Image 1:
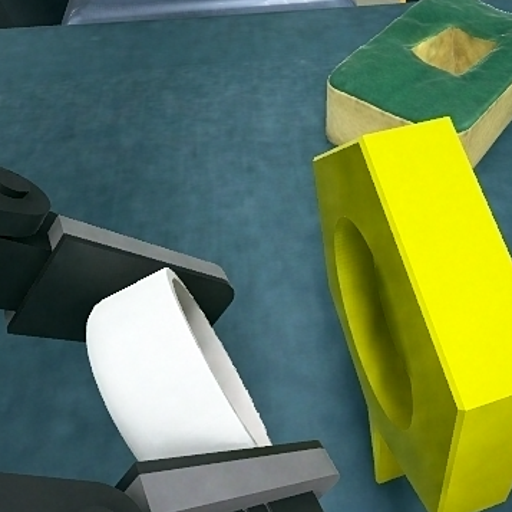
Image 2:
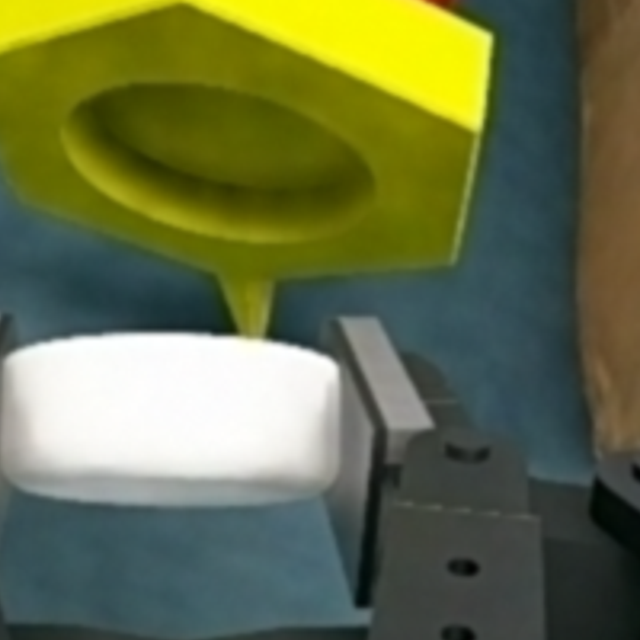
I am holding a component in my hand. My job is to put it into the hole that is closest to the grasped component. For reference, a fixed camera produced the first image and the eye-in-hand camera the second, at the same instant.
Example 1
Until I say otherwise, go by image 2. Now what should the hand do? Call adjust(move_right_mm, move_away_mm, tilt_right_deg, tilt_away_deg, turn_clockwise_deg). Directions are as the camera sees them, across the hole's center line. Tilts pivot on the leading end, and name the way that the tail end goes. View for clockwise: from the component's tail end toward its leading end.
adjust(-0.1, -0.1, -12, -5, 0)
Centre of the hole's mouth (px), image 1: [367, 323]
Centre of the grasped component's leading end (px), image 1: [224, 366]
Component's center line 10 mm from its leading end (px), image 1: [174, 394]
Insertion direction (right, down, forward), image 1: [0.95, -0.27, 0.17]
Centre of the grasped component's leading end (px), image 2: [171, 371]
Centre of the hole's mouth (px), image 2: [217, 170]
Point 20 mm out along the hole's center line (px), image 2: [184, 310]
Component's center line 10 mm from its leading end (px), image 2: [169, 452]
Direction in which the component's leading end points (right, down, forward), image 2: [0.03, -0.96, 0.28]
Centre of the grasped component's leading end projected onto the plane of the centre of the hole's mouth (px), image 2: [218, 171]
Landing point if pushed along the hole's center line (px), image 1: [367, 324]
